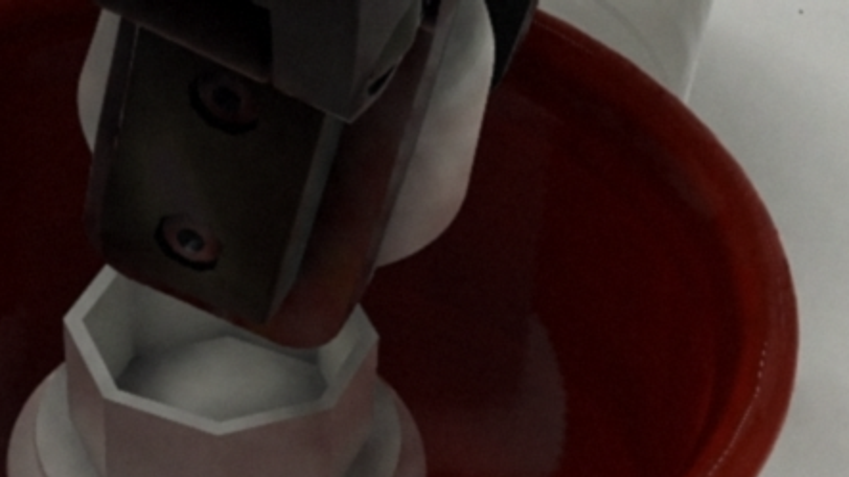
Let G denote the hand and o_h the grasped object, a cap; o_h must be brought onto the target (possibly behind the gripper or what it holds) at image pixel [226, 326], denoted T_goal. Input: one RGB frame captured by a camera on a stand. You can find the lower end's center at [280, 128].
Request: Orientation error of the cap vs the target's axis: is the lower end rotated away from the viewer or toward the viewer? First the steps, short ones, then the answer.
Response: Lower end at [280, 128]
10 mm back along its center line: [304, 41]
If it were straight, that would be at [283, 30]
The difference has a component of 7.2 px toward the viewer
At about 7.51 px/mm, that's 7.2 / 7.51 = 1.0 mm
Its upper end leans asin(1.0 / 10) = 6° that way, so its lower end points away from the viewer
Final answer: Away
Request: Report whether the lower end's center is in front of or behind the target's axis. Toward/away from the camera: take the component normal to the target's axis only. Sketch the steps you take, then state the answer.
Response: Lower end at [280, 128], target at [226, 326]
Gap along the axis ≈ 19.2 mm
Pushed straight on, it lands at [275, 296]
Its miss has a component of 31.7 px away from the viewer
Scale that way ≈ 7.67 px/mm
Offset = 31.7 / 7.67 = 4.1 mm
Final answer: Behind
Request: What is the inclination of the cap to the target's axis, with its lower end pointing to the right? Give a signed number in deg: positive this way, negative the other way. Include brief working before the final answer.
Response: Lower end at [280, 128]
10 mm back along its center line: [304, 41]
If it were straight, that would be at [283, 30]
The difference has a component of 20.9 px to the right
At about 12.87 px/mm, that's 20.9 / 12.87 = 1.6 mm
Its upper end leans asin(1.6 / 10) = 9° that way, so its lower end points to the left
Final answer: -9
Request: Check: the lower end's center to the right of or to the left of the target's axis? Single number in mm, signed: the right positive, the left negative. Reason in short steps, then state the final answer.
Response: Lower end at [280, 128], target at [226, 326]
Gap along the axis ≈ 19.2 mm
Pushed straight on, it lands at [275, 296]
Its miss has a component of 48.6 px to the right
Scale that way ≈ 11.72 px/mm
Offset = 48.6 / 11.72 = 4.1 mm
Final answer: 4.1
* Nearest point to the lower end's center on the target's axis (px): [227, 156]
